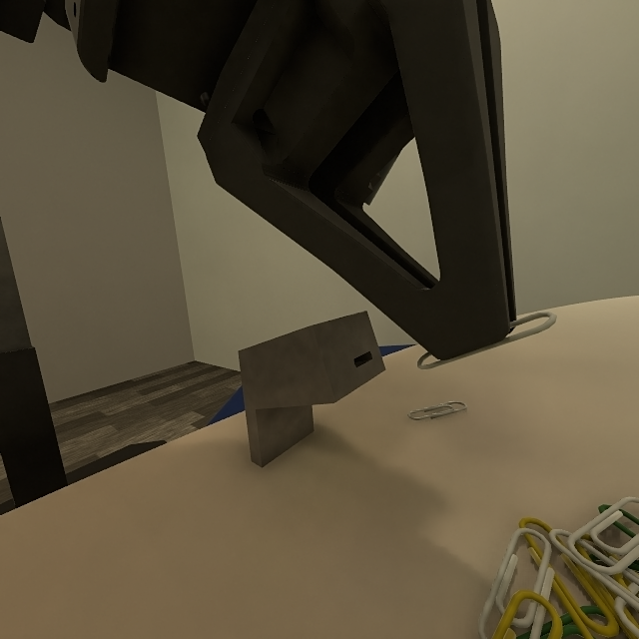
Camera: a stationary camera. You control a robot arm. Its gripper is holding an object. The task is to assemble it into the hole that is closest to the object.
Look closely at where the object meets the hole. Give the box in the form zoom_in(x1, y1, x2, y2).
zoom_in(290, 220, 580, 510)
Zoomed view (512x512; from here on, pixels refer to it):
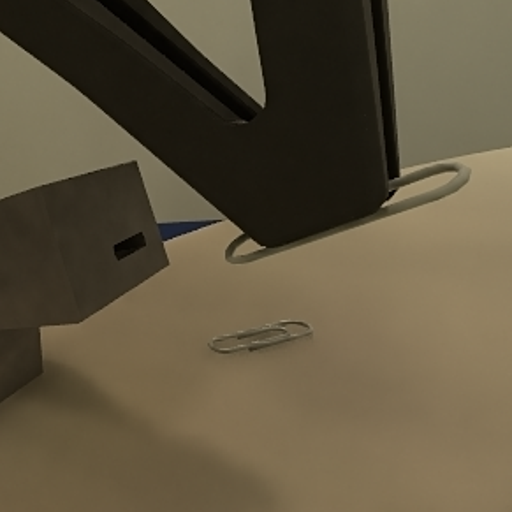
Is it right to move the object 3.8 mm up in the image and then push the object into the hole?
No. Swing the object's tail end 10° down in the image, pivoting on its leading end. Roll it 18° clockwise, as seen from its tail end. Then make that move, and push it straight in.
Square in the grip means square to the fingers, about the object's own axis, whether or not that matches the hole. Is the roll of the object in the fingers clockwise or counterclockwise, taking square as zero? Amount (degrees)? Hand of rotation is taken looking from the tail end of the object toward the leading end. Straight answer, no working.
counterclockwise, 21°
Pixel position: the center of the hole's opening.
(130, 245)
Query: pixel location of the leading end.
(225, 254)
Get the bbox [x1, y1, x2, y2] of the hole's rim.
[113, 232, 145, 259]
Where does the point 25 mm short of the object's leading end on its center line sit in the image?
(424, 182)
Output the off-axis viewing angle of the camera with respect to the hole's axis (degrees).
55°
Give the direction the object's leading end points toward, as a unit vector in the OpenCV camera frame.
[-0.65, 0.41, 0.64]
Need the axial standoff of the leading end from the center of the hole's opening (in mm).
15.8 mm
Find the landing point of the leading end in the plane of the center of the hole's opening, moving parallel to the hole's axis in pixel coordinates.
(134, 268)
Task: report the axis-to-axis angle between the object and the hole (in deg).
10°
